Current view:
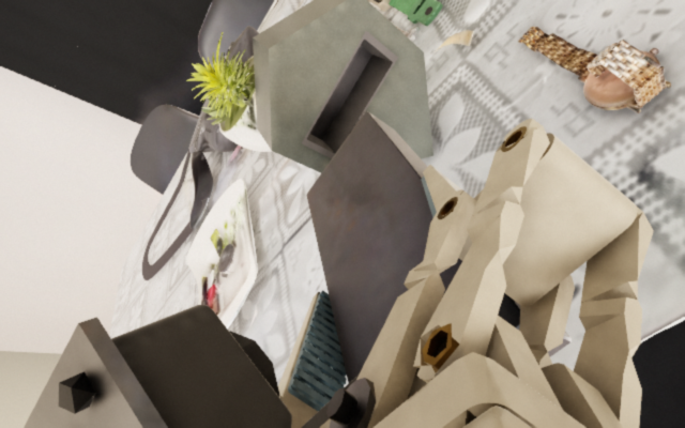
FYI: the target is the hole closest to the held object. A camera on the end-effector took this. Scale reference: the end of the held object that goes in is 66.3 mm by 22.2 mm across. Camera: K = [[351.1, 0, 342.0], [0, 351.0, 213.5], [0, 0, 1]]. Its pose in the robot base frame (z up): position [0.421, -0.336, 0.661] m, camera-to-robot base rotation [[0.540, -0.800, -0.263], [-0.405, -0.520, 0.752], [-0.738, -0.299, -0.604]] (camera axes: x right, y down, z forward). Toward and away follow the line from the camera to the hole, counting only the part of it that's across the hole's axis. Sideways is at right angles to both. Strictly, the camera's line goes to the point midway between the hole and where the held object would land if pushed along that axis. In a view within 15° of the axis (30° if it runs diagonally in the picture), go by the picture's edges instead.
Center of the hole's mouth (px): (349, 101)
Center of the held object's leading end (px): (348, 162)
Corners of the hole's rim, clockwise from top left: (364, 38), (393, 62), (336, 154), (306, 139)
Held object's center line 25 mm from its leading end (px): (357, 182)
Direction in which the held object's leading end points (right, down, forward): [-0.20, -0.57, 0.80]
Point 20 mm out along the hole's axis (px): (363, 110)
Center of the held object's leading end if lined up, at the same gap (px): (368, 113)
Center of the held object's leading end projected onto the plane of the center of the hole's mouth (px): (331, 146)

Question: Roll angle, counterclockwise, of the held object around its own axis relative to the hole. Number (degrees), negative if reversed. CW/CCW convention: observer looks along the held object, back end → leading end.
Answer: 0

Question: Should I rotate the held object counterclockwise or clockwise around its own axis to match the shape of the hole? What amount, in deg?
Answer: 0 degrees

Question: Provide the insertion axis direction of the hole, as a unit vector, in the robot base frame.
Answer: [0.00, 1.00, 0.00]

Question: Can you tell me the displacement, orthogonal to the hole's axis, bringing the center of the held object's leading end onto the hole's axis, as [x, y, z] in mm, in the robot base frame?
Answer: [31.5, 0.0, 6.9]

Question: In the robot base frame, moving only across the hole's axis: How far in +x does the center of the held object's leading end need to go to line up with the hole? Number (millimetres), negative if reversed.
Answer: 31.5

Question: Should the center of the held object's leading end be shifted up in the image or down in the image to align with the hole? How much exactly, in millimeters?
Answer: 30.5 mm up

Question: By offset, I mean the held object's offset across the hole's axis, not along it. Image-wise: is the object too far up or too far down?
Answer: Too far down

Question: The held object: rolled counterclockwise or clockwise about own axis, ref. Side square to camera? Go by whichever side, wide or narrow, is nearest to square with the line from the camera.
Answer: Counterclockwise

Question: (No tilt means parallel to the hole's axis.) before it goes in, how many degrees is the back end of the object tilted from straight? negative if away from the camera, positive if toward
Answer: +9°

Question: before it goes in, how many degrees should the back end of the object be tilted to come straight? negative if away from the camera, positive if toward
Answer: -9°

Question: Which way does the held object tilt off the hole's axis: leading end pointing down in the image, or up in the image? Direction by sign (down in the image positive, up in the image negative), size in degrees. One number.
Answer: -9

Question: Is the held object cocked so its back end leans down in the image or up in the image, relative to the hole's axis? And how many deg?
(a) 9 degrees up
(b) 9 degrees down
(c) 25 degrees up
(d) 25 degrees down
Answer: b
